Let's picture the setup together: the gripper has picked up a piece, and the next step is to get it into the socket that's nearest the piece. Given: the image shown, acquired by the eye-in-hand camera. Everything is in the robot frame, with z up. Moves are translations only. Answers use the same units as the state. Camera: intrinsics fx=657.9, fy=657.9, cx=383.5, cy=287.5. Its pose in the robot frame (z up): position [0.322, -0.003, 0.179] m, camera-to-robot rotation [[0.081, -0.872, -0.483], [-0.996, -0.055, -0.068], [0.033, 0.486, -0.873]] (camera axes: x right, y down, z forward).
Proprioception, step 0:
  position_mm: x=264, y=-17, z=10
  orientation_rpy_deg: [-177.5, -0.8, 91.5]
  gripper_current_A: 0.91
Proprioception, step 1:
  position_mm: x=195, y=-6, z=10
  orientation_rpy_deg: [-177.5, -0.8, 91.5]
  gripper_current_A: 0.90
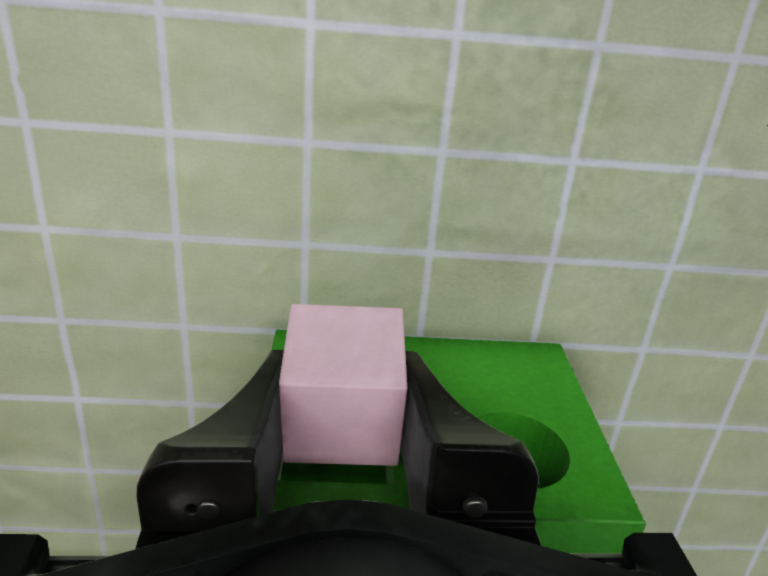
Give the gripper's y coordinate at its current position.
-6 mm
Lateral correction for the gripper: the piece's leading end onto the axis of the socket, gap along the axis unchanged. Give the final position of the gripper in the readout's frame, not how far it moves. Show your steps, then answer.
Now at x=195, y=-6, z=10
Move by x=0, y=2, z=4
x: 195 + 0 = 195
y: -6 + 2 = -4
z: 10 + 4 = 14
So: x=195, y=-4, z=14
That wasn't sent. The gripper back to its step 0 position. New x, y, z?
x=264, y=-17, z=10
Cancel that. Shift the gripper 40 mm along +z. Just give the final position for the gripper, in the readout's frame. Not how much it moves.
x=195, y=-6, z=50
